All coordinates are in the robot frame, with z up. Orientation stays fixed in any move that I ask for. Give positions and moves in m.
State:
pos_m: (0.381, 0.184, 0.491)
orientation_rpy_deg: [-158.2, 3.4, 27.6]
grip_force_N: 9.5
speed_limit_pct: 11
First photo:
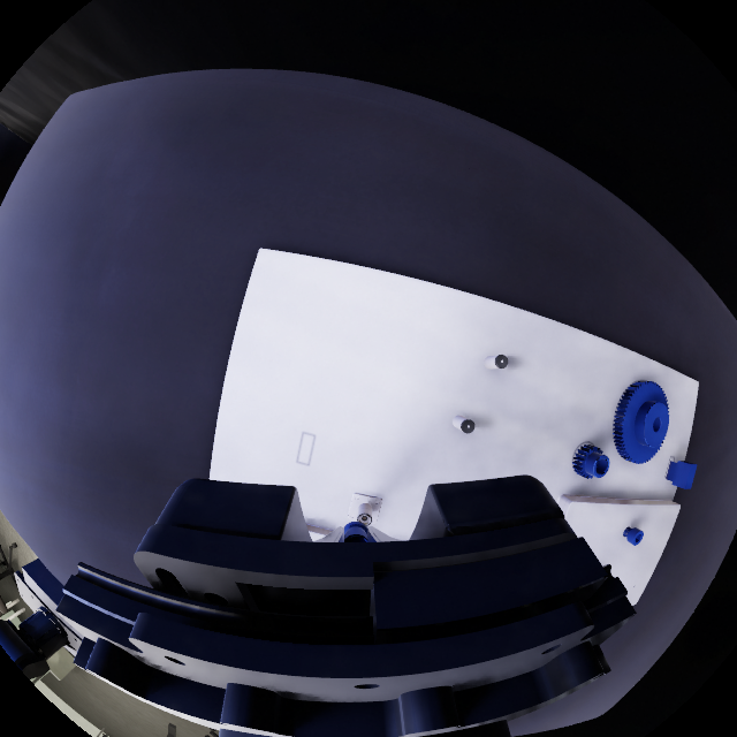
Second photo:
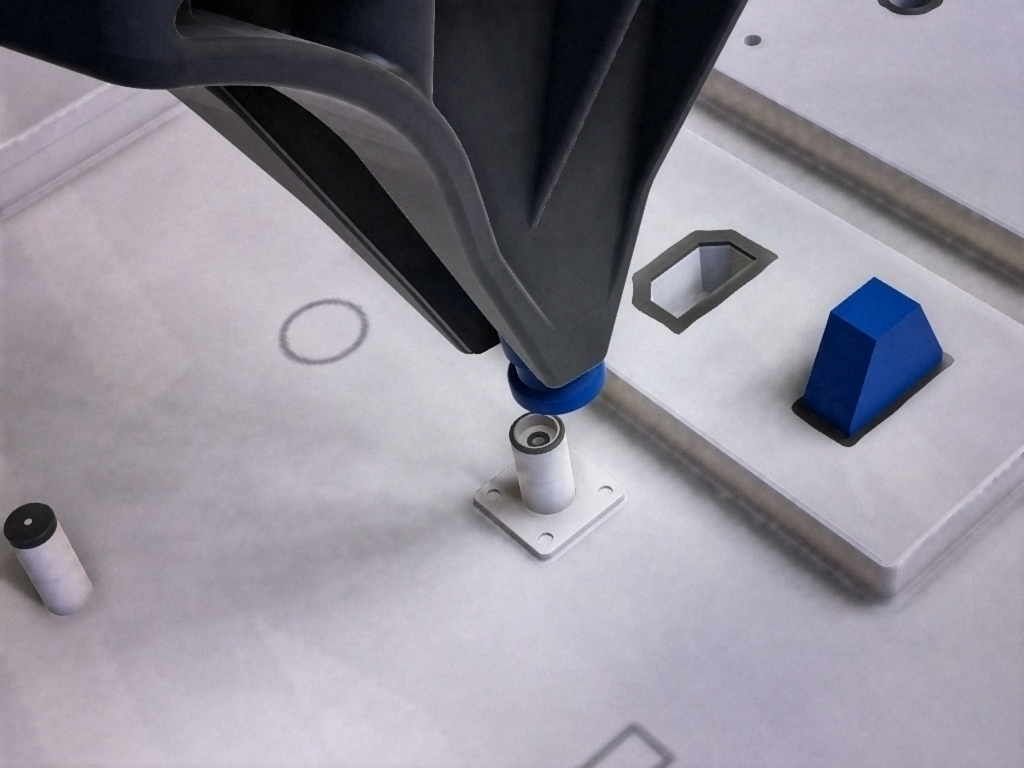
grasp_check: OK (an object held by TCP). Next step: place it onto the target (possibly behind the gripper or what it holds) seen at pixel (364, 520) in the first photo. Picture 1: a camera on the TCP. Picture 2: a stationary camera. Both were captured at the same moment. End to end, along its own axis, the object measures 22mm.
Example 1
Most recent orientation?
[-158.2, 3.4, 27.6]

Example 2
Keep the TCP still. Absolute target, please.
(0.381, 0.184, 0.491)
